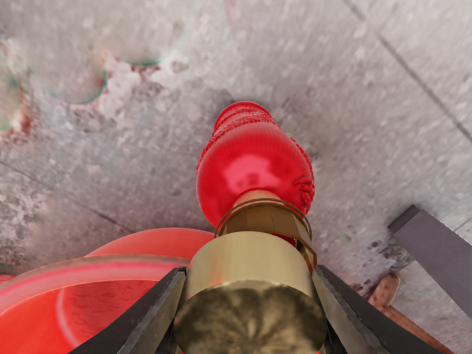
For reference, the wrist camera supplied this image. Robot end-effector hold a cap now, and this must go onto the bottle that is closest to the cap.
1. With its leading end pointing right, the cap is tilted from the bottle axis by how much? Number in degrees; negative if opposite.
1
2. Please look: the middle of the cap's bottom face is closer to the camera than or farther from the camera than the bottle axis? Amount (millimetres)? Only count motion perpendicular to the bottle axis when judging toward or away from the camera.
Closer, 2.6 mm
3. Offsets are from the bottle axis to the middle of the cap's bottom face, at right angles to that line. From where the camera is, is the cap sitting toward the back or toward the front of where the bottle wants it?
front
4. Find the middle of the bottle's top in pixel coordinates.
(268,271)
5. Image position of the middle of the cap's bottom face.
(247,279)
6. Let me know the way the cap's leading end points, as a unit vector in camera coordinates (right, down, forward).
[0.01, -0.42, 0.91]
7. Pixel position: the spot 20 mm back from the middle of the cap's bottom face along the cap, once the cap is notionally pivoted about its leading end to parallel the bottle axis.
(251,328)
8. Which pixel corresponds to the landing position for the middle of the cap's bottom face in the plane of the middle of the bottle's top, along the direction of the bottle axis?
(246,268)
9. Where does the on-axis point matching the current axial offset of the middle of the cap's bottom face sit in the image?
(270,281)
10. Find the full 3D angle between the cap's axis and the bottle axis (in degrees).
1°
